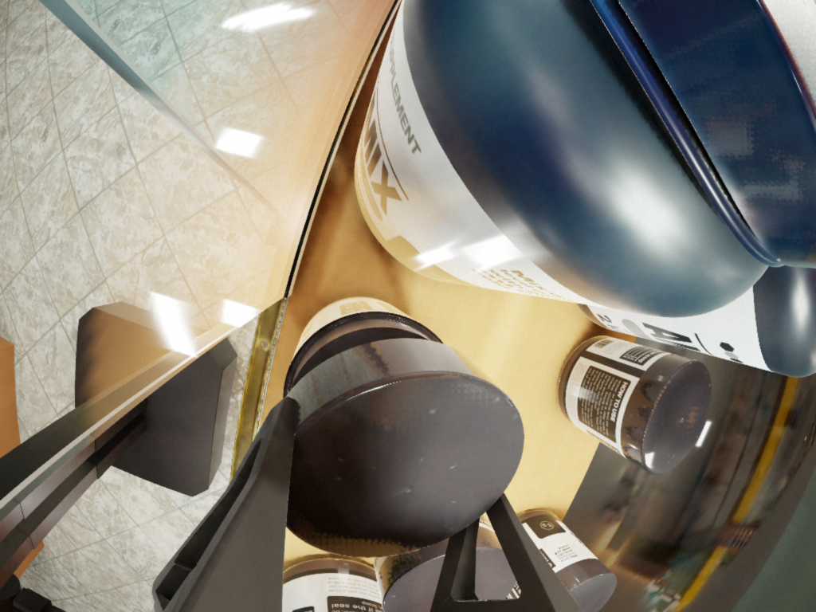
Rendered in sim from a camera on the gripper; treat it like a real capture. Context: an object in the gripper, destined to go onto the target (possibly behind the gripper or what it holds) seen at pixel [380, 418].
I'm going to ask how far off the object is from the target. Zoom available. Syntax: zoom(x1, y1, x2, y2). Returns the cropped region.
zoom(200, 230, 520, 550)
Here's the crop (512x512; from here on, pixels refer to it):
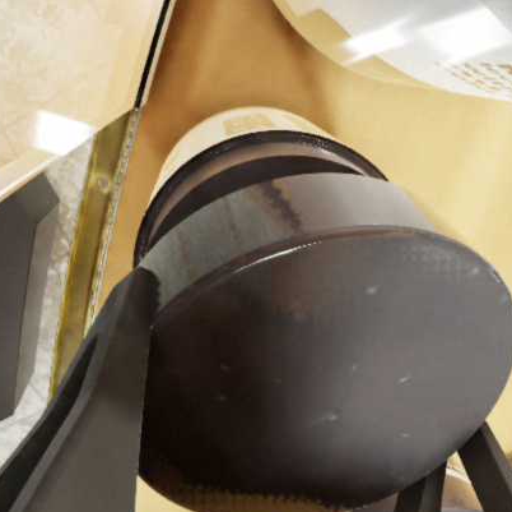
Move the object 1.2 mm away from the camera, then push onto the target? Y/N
No. That move goes the wrong way. Swing the object's rear end 14 degrees towards the camera, pivoting on its leading end. Shift the object 1.2 mm towards the camera. Then push it straight on.
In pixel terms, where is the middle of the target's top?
(288, 301)
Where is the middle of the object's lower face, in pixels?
(303, 342)
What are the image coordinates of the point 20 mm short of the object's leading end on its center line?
(327, 399)
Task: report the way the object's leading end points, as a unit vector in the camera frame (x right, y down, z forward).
[-0.29, -0.33, 0.90]
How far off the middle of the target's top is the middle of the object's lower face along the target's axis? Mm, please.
23.2 mm
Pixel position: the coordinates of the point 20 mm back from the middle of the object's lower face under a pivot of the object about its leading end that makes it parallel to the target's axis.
(319, 384)
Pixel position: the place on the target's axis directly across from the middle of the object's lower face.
(301, 338)
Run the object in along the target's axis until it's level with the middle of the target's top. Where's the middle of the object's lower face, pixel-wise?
(289, 304)
